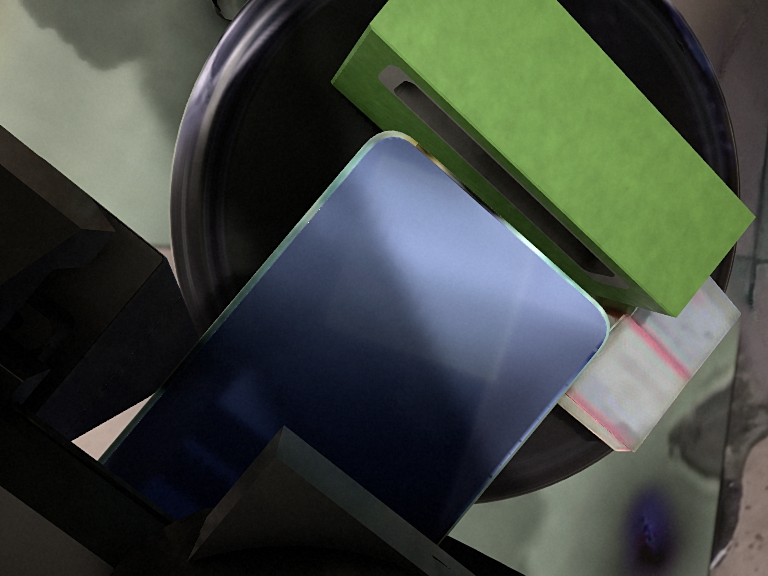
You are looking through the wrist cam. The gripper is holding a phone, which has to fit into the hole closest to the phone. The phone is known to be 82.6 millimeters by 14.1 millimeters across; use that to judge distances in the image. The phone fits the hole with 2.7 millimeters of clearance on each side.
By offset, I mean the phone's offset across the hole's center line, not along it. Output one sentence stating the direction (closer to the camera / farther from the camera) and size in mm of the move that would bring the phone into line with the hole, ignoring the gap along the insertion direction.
Move it 21.3 mm farther from the camera.
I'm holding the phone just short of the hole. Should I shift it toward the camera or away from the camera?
I should shift it away from the camera.
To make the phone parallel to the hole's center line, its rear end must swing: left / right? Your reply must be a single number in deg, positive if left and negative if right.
-1
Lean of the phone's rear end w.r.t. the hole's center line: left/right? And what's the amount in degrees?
Left, 1 degree
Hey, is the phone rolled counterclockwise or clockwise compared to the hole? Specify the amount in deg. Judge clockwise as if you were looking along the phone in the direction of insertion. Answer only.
Counterclockwise, 8 degrees
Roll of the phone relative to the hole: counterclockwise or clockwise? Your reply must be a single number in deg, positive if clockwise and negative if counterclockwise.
-8
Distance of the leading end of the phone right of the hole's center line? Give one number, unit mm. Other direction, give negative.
6.2
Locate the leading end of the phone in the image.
(503, 224)
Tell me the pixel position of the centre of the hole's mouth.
(506, 185)
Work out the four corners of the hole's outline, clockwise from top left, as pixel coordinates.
(391, 90), (407, 78), (619, 278), (585, 271)
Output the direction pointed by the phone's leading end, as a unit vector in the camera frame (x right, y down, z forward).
[0.64, -0.77, 0.02]
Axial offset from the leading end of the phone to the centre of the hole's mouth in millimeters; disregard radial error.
14.7 mm
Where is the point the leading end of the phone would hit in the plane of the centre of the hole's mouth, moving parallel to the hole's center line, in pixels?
(538, 181)
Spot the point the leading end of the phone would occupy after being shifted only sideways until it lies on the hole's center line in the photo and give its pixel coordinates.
(476, 223)
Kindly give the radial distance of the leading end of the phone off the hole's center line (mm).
22.2 mm
